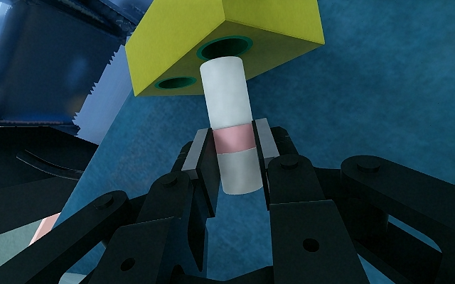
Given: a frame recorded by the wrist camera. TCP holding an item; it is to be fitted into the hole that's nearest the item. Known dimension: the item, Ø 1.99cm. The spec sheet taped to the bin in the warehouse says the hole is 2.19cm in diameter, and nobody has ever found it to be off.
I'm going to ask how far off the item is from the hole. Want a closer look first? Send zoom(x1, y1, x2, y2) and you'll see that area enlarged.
zoom(100, 10, 330, 240)
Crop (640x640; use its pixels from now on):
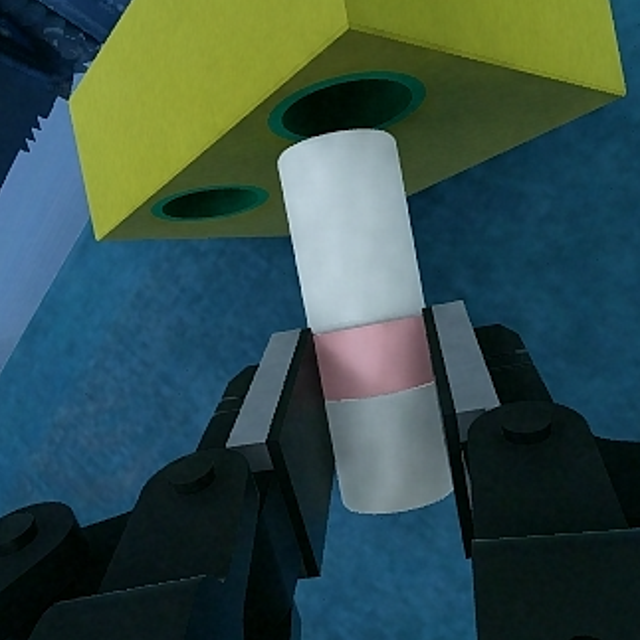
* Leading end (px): (335, 148)
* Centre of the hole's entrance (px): (347, 110)
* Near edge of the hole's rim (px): (342, 82)
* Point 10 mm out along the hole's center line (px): (358, 170)
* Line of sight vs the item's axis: 74 degrees
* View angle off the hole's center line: 69 degrees
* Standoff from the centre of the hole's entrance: 5.7 mm
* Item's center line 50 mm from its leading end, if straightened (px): (392, 441)
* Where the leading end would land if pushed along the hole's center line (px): (329, 114)

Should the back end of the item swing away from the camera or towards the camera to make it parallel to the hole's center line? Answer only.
Towards

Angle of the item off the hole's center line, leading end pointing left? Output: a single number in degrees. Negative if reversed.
-1
